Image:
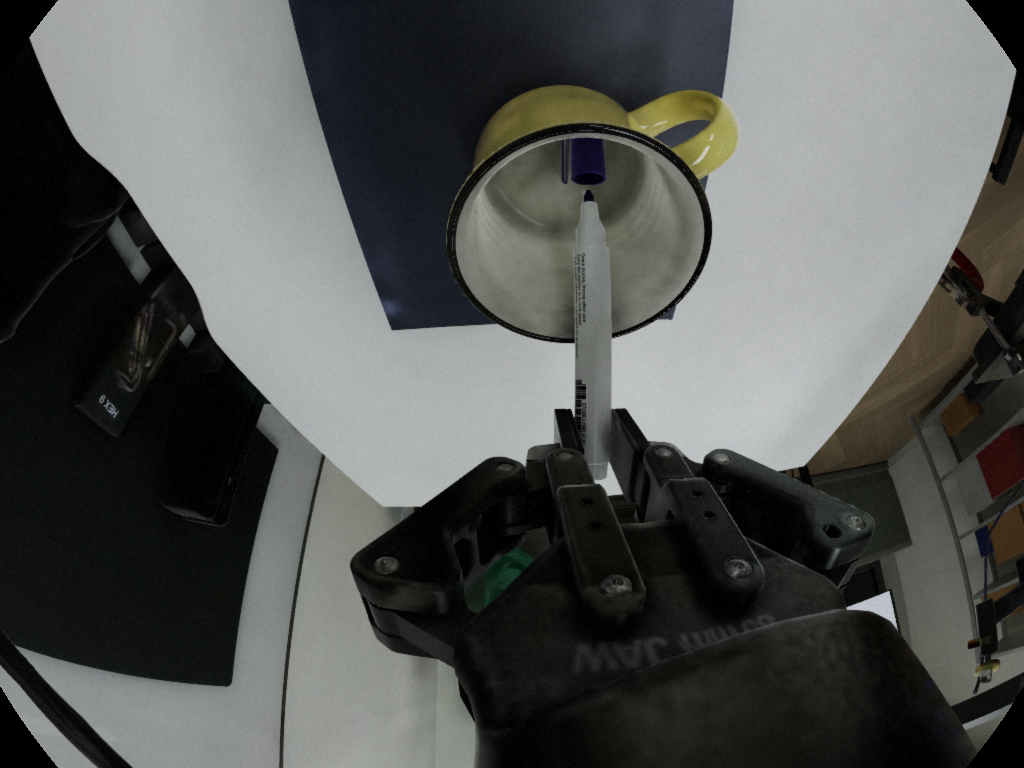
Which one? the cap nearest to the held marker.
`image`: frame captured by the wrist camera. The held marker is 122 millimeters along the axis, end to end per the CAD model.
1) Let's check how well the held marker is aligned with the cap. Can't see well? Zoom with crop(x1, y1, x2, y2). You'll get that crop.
crop(540, 150, 640, 250)
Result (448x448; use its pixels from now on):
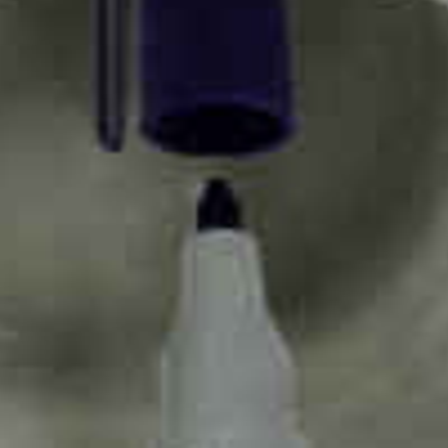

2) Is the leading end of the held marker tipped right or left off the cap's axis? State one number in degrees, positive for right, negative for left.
-1.1

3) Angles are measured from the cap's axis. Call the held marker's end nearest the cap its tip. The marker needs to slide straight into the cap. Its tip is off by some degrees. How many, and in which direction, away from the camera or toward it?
6.4 degrees, away from the camera.

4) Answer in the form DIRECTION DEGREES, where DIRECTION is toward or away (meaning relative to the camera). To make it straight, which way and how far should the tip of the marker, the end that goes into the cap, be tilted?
toward 6.4

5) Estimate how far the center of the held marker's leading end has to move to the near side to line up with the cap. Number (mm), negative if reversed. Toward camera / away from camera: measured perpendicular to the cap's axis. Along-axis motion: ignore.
1.9

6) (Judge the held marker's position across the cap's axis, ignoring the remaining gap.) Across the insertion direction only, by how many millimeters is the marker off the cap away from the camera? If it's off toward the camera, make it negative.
+1.9 mm
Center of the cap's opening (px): (217, 130)
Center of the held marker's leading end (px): (216, 179)
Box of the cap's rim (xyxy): [150, 103, 285, 155]
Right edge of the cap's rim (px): (286, 130)
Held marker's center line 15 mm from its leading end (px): (224, 315)
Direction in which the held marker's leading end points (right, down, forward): [0.01, -1.00, 0.02]
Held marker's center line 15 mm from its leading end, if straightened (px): (221, 321)
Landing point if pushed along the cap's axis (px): (215, 137)
